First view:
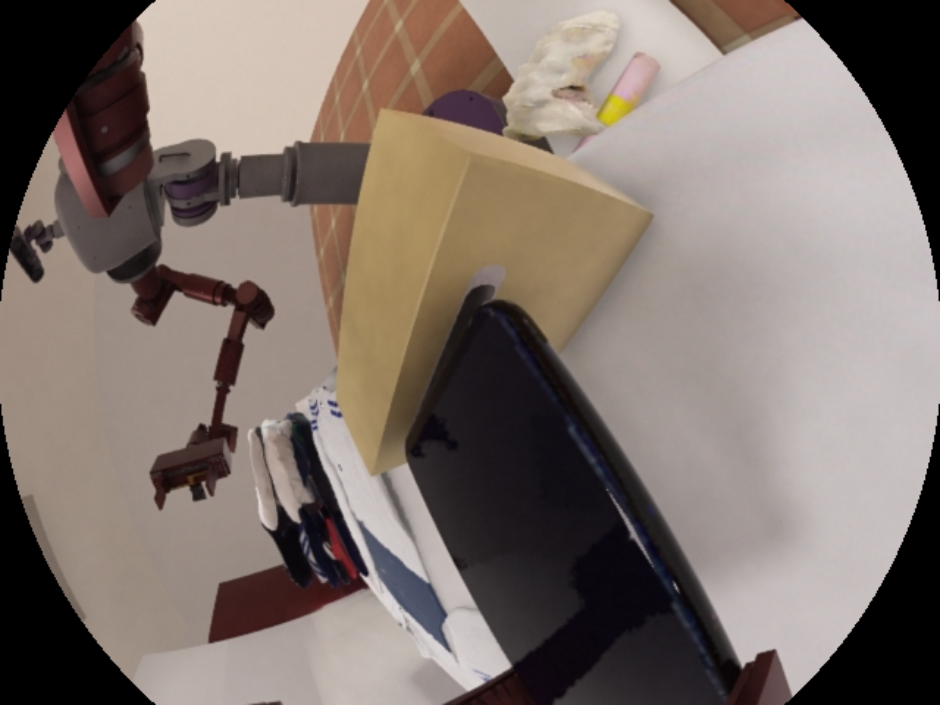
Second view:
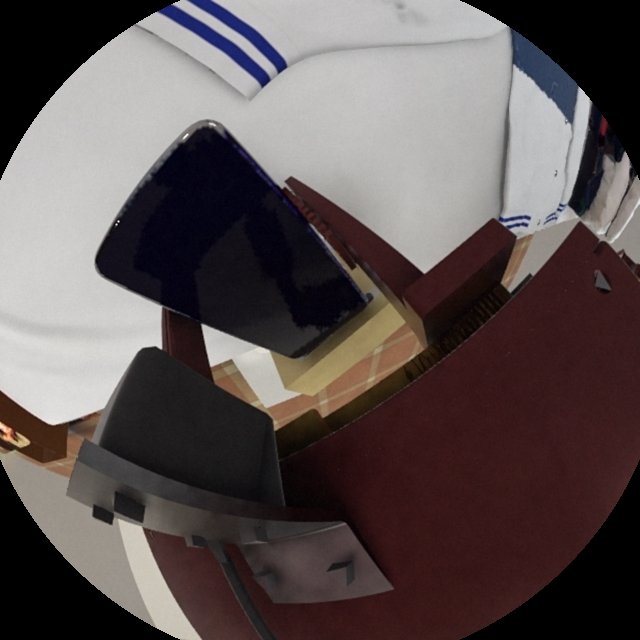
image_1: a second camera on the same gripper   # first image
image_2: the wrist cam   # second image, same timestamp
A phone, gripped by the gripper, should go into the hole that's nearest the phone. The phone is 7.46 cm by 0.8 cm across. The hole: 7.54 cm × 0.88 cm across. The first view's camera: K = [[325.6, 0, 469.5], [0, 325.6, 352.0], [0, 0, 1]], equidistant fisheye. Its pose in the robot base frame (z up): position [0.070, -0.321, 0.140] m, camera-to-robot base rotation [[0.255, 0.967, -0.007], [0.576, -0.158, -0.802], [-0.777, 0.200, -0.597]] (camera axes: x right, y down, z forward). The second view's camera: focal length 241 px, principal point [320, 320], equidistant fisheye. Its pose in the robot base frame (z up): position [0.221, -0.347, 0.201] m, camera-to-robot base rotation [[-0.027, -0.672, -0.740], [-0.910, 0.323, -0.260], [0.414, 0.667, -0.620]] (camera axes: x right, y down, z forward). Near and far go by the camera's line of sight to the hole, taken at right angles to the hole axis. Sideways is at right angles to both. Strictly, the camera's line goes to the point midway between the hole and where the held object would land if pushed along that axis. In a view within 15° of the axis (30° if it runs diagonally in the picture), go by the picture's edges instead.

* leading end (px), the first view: [439, 385]
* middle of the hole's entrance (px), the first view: [439, 385]
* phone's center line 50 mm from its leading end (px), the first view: [525, 551]
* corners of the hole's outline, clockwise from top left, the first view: [470, 286], [499, 283], [423, 439], [404, 446]
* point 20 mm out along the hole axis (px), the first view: [475, 439]
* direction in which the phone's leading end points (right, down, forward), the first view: [-0.44, -0.76, 0.49]
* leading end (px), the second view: [331, 331]
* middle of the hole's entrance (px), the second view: [335, 325]
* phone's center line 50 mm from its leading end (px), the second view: [296, 307]
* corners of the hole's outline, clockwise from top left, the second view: [299, 350], [369, 291], [375, 297], [303, 358]
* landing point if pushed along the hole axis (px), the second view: [333, 332]
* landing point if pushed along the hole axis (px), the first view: [434, 378]

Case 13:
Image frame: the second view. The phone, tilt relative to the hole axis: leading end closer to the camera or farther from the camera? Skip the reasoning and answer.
farther

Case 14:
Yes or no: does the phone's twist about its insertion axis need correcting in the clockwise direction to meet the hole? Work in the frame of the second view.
No

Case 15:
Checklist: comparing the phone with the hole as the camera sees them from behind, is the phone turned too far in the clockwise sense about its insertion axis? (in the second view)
Yes

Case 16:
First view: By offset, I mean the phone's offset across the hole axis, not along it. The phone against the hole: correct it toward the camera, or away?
away

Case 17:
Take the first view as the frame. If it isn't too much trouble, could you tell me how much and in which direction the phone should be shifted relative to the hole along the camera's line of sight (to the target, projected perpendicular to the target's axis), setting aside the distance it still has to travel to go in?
6.1 mm away from the camera
